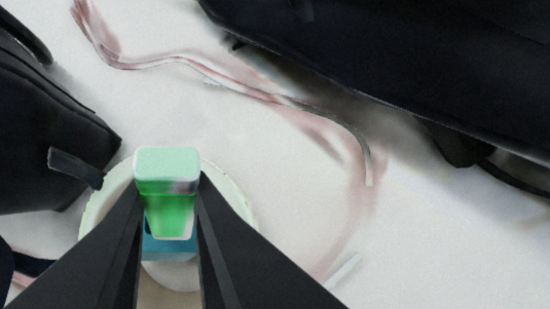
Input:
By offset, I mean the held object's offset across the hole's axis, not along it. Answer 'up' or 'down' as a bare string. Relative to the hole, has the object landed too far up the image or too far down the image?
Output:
down

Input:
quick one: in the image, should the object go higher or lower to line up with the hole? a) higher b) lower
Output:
a

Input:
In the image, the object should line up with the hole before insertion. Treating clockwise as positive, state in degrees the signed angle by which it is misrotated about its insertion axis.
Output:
+2.7°

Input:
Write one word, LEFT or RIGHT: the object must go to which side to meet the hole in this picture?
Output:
LEFT

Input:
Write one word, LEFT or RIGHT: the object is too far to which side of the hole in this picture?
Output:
RIGHT

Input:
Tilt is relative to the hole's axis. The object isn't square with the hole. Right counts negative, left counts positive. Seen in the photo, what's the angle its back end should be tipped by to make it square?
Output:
-14.0°
